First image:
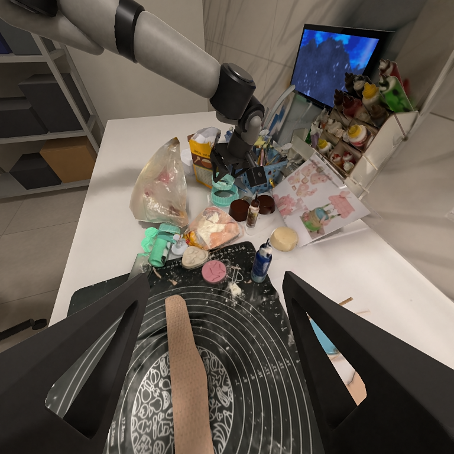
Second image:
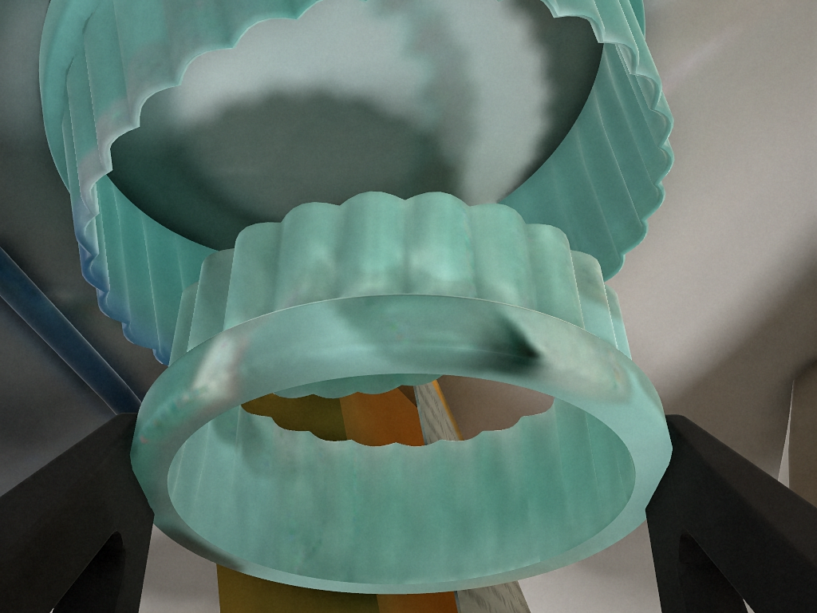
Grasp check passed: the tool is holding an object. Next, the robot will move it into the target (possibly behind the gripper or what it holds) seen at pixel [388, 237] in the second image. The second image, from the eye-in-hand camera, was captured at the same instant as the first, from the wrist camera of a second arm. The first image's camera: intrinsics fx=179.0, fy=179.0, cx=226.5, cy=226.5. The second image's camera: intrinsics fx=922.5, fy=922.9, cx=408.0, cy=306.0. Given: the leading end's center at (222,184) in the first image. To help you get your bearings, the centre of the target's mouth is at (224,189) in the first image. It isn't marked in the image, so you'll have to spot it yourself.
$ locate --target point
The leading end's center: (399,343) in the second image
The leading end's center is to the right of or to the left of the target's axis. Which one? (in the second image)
left
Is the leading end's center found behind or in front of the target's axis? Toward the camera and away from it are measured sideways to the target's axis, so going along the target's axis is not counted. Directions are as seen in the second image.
behind
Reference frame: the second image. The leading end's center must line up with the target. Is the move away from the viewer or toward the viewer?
toward
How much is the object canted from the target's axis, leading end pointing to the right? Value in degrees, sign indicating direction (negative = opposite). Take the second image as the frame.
+11
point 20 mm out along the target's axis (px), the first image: (224,183)
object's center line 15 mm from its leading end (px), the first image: (222,180)
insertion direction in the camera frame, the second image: [-0.20, -0.77, 0.60]
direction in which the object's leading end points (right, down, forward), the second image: [-0.02, -0.80, 0.60]
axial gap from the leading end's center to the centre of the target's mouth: 9.3 mm
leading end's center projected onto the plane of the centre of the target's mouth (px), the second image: (387,293)
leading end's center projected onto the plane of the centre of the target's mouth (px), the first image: (222,187)
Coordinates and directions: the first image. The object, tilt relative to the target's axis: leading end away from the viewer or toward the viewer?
toward
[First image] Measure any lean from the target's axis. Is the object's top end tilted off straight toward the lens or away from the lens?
Away from the lens, 7 degrees.
